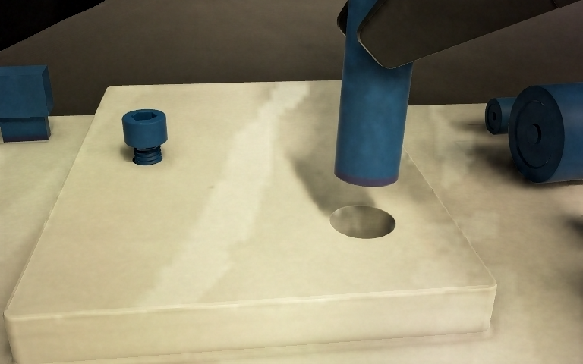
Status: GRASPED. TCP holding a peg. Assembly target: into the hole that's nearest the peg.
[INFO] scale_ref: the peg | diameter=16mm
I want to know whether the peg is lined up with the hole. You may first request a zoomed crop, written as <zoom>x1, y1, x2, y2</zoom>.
<zoom>220, 30, 470, 280</zoom>
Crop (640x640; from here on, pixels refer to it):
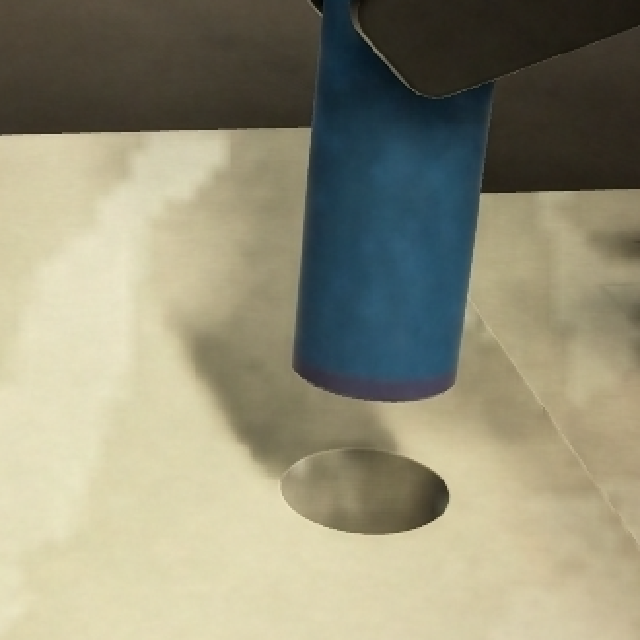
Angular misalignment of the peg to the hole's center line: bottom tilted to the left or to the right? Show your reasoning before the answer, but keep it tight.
Bottom at [372, 374]
20 mm back along its center line: [395, 171]
If it were straight, that would be at [387, 178]
The difference has a component of 7.2 px to the right
At about 10.94 px/mm, that's 7.2 / 10.94 = 0.7 mm
Its upper end leans asin(0.7 / 20) = 2° that way, so its bottom points to the left
Answer: Left
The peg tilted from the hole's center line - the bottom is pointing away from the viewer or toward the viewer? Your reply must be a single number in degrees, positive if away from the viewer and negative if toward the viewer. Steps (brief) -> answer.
Bottom at [372, 374]
20 mm back along its center line: [395, 171]
If it were straight, that would be at [387, 178]
The difference has a component of 8.5 px away from the viewer
At about 3.57 px/mm, that's 8.5 / 3.57 = 2.4 mm
Its upper end leans asin(2.4 / 20) = 7° that way, so its bottom points toward the viewer
Answer: -7
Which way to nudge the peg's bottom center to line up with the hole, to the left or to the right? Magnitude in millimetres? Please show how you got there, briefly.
Bottom at [372, 374], hole at [364, 488]
Gap along the axis ≈ 13.1 mm
Pushed straight in, it lands at [364, 490]
Its miss has a component of 0.1 px to the left
Scale that way ≈ 9.97 px/mm
Offset = 0.1 / 9.97 = 0.0 mm
Answer: 0.0 mm
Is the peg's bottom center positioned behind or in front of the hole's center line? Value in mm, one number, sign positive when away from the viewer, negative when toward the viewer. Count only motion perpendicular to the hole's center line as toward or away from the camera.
-0.4
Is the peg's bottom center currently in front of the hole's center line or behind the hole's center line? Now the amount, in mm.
0.4 mm in front
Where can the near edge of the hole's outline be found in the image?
[361, 532]
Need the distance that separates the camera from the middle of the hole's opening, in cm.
16.2 cm
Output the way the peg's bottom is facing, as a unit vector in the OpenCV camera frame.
[-0.06, 0.94, 0.35]
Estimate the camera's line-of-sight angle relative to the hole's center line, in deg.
60
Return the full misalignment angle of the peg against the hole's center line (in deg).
7
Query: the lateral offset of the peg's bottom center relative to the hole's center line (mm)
0.4
